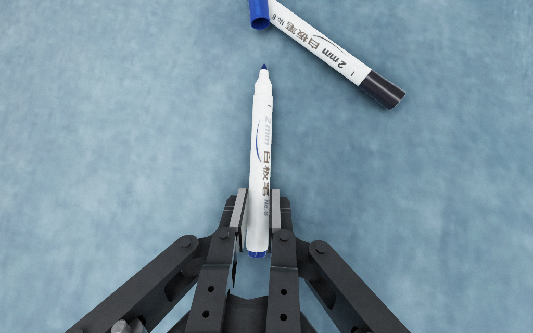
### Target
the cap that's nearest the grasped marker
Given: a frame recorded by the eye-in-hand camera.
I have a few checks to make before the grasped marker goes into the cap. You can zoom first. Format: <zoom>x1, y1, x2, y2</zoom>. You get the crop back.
<zoom>190, 0, 330, 140</zoom>
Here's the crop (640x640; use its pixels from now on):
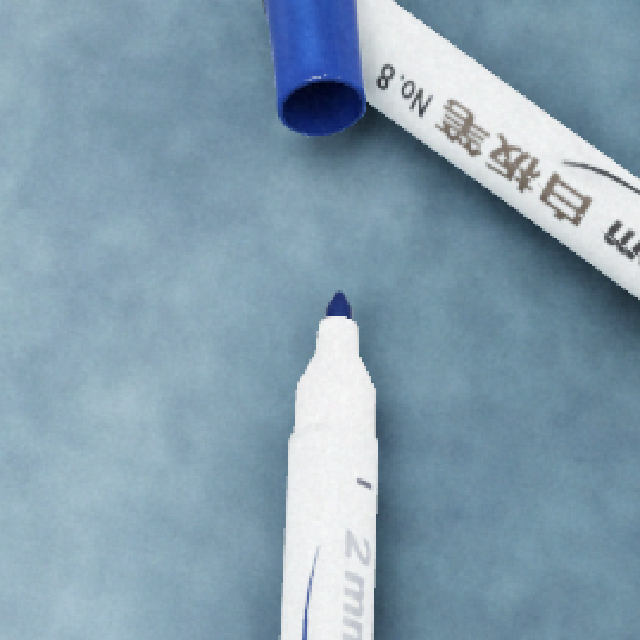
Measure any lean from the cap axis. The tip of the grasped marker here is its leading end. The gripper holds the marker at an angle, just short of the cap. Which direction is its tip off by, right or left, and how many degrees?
Right, 8 degrees
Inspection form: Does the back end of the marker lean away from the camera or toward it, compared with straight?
The back end leans 8° toward the camera.
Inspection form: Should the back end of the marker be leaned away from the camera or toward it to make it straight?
The back end should be leaned 8° away from the camera.
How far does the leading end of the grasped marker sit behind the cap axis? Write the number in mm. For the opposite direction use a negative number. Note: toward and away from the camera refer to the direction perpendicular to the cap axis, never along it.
3
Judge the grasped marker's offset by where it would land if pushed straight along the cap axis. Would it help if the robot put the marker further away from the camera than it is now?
No
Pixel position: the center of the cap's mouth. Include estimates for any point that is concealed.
(322,108)
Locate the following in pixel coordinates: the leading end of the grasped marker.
(339,293)
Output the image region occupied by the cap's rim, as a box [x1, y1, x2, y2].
[282, 81, 361, 133]
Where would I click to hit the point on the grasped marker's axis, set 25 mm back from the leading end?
(334,436)
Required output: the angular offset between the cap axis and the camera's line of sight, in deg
57
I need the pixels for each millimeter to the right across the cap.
6.1
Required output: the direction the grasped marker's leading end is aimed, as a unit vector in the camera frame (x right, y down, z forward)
[0.03, -0.99, 0.13]
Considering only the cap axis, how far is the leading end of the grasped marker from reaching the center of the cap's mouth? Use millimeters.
29 mm
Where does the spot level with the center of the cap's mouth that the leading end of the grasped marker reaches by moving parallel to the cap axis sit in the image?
(321,120)
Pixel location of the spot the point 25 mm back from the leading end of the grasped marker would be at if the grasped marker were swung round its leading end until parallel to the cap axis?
(355,443)
